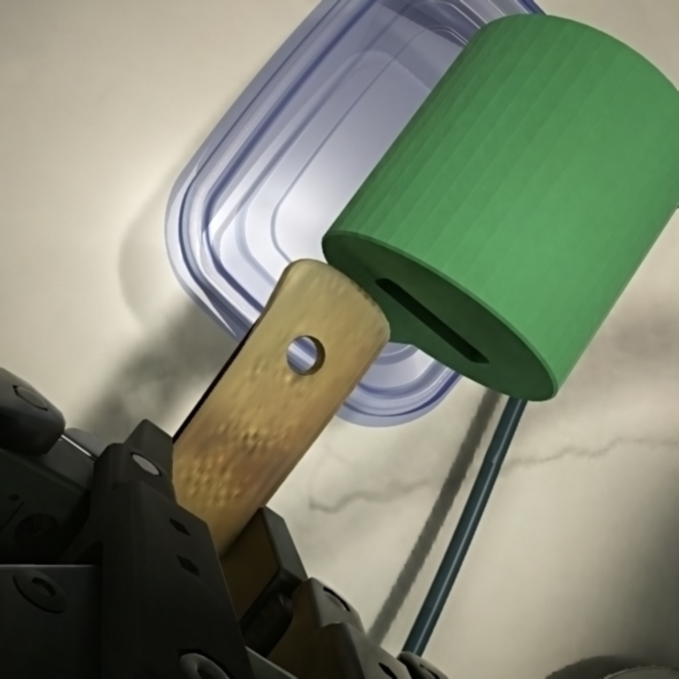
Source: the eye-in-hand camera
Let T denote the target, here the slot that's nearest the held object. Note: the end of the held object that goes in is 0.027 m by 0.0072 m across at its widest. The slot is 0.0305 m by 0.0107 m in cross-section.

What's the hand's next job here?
Swing the held object's rear end 3° nearer to the camera, pivoting on its leading end. Shift the held object 19 mm to the right and 3 mm further from the camera. Then guide it straight in.
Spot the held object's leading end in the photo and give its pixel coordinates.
[353, 282]
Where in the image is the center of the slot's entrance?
[432, 322]
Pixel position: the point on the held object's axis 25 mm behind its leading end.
[284, 375]
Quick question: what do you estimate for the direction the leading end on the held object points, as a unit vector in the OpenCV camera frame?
[0.59, -0.80, 0.13]
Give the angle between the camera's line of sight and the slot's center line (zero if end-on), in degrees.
75
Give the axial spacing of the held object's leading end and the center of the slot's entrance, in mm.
4
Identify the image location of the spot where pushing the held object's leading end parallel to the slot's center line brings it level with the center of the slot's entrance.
[363, 268]
